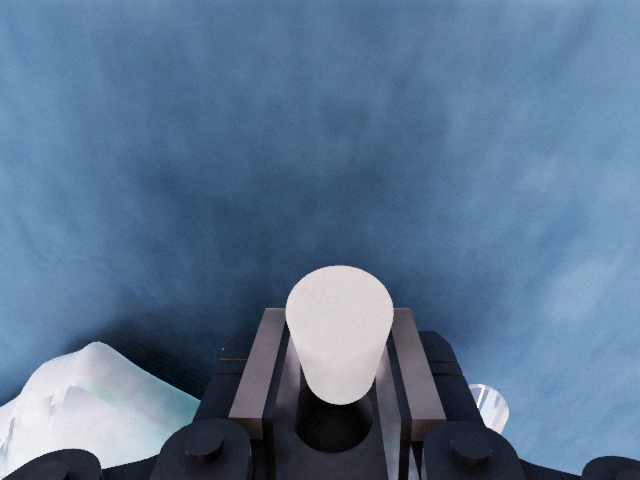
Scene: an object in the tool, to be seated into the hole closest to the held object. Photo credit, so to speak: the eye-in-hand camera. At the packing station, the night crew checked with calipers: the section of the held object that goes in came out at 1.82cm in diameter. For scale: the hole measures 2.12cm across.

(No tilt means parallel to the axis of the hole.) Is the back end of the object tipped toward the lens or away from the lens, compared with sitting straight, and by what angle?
Toward the lens, 10°
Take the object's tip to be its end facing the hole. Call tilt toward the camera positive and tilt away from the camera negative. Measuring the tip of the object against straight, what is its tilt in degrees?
-10°
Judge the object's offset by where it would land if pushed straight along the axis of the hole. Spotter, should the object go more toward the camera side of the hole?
No
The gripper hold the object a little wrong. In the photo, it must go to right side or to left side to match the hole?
Left side
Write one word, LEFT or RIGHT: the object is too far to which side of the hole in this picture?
RIGHT
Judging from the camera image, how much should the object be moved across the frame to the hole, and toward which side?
2.0 mm toward the left
